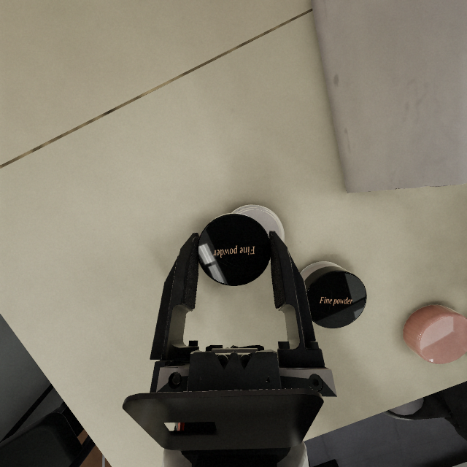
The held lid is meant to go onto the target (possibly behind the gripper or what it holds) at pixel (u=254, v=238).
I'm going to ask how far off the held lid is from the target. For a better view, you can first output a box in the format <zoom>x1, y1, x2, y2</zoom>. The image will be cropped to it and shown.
<zoom>170, 170, 350, 350</zoom>
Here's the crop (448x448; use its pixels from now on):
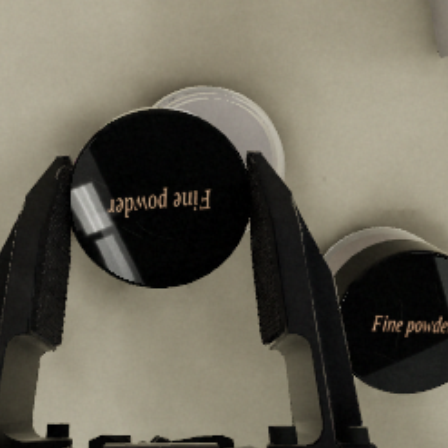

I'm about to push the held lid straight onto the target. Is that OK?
Not yet. Move the held lid 1.62 cm right and 0.56 cm up in the image. Then slide it straight on.
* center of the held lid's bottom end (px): (158, 192)
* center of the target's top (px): (209, 170)
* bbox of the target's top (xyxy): [134, 94, 285, 242]
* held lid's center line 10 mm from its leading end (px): (159, 200)
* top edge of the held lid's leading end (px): (158, 106)
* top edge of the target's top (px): (211, 92)
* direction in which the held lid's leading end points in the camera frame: [-0.01, -0.16, 0.99]
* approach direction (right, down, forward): [-0.02, -0.17, 0.99]
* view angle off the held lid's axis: 14°

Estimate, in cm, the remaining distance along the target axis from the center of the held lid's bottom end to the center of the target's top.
Can't tell exactly from nearly end-on: about 0.00 to 1.00 cm. A side view would settle it.
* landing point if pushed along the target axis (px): (158, 187)
